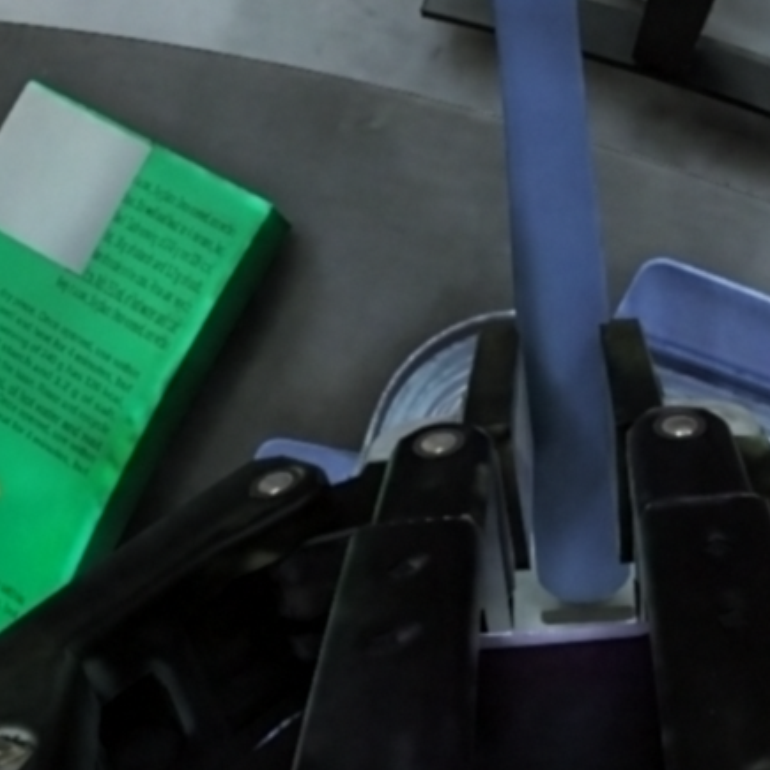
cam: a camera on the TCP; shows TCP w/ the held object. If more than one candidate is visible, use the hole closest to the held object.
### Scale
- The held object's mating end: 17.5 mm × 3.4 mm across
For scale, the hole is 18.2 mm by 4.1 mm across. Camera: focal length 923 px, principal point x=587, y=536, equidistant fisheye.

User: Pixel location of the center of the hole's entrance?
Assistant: x=587, y=615
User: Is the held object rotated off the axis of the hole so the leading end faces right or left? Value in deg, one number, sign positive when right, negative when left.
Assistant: 3
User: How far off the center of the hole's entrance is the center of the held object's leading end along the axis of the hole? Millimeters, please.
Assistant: 3 mm
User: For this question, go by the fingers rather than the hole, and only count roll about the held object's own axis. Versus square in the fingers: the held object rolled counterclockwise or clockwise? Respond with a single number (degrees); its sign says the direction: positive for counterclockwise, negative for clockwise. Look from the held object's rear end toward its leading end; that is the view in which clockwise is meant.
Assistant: 0
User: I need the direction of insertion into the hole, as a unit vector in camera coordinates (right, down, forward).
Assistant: [0.02, 0.78, 0.63]
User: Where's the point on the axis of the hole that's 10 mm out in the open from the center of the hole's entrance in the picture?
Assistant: x=587, y=575
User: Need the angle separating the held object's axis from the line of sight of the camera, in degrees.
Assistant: 48°
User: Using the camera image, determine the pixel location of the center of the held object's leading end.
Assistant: x=586, y=599
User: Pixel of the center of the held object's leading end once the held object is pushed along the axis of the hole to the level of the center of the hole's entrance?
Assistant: x=586, y=609
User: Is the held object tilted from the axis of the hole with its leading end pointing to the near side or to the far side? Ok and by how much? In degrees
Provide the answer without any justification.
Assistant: Near side, 1°
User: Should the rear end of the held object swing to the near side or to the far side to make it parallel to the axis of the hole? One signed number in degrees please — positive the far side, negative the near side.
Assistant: -1
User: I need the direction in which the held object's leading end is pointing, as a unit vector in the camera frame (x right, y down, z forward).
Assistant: [0.07, 0.78, 0.62]
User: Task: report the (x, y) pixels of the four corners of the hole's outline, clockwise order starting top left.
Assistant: x=539, y=610, x=634, y=604, x=636, y=619, x=540, y=625
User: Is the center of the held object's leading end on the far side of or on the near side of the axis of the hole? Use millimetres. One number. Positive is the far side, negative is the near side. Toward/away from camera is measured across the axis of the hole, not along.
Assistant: 2
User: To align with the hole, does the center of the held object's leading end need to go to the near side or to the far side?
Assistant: Near side
